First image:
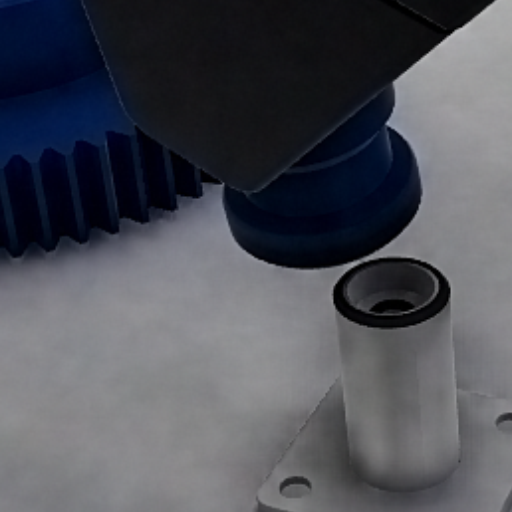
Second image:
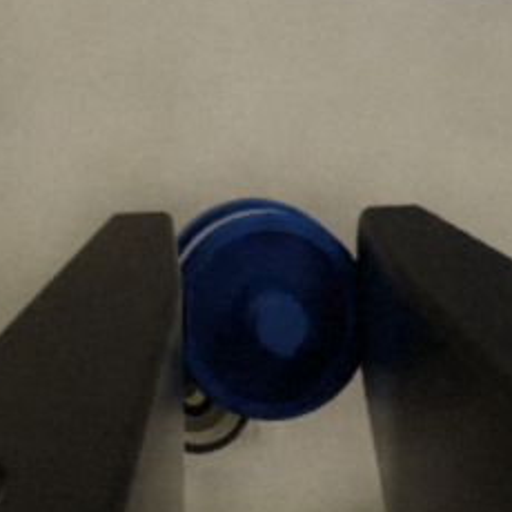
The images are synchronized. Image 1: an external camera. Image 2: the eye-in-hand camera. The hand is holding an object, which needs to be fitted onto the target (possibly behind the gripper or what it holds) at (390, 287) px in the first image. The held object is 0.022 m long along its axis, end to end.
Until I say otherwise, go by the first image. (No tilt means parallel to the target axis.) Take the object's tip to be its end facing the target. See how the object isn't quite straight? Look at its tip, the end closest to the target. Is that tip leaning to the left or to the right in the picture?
Right
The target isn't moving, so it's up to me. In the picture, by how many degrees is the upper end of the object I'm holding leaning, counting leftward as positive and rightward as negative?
6°
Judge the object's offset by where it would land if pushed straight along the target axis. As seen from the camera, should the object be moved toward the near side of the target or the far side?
near
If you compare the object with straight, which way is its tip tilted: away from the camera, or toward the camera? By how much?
Away from the camera, 7 degrees
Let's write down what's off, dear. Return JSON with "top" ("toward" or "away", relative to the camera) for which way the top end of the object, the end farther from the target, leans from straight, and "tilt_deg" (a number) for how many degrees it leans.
{"top": "toward", "tilt_deg": 7}
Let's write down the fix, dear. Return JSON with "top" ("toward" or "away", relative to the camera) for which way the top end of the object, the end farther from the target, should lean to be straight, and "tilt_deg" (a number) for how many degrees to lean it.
{"top": "away", "tilt_deg": 7}
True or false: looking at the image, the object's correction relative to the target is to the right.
True
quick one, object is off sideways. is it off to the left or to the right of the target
to the left
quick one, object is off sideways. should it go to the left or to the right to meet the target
to the right
